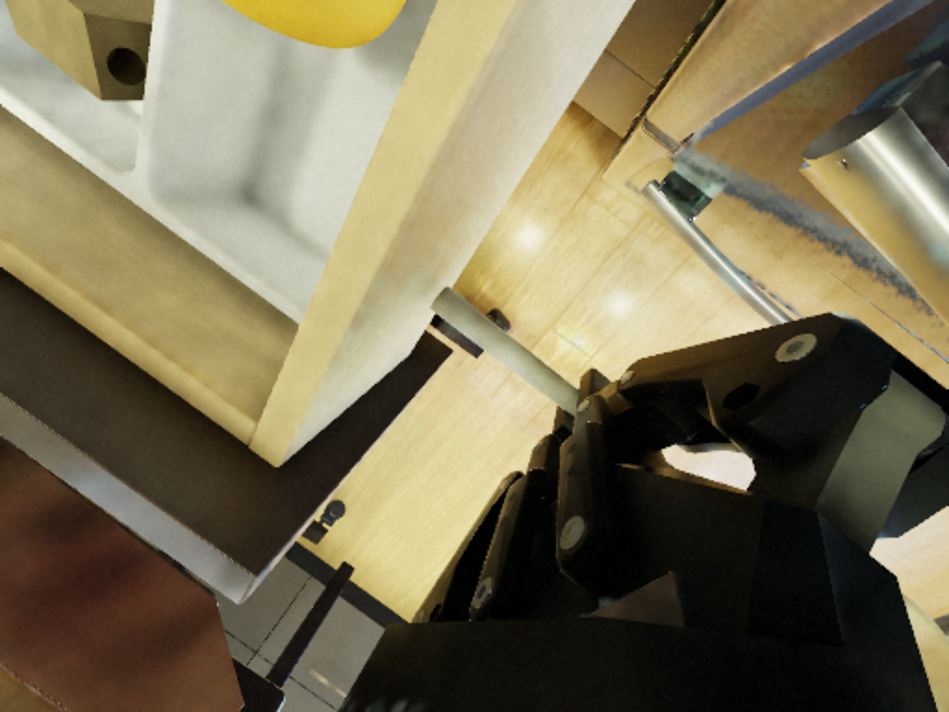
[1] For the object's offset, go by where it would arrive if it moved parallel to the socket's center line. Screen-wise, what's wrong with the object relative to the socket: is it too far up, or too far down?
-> It's too far up on the screen.

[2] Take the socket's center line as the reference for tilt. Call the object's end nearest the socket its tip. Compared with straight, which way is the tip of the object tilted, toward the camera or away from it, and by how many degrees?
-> Toward the camera, 4°

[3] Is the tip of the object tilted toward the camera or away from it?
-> toward

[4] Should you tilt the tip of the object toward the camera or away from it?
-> away

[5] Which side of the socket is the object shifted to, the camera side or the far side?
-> The far side, 1.8 mm.
